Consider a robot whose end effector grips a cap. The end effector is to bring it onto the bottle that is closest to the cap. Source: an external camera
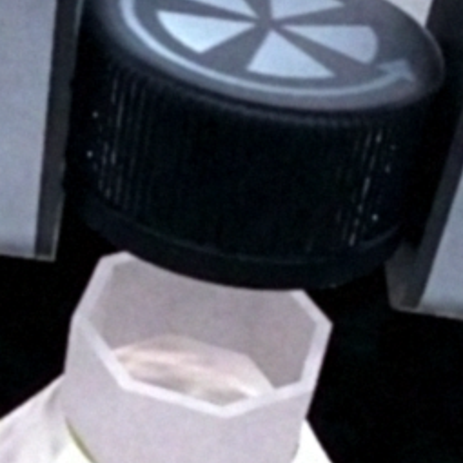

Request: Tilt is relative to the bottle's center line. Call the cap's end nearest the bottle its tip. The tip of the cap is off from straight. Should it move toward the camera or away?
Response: away
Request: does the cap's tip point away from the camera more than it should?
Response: no
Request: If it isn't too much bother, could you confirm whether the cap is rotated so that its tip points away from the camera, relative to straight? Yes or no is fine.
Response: No
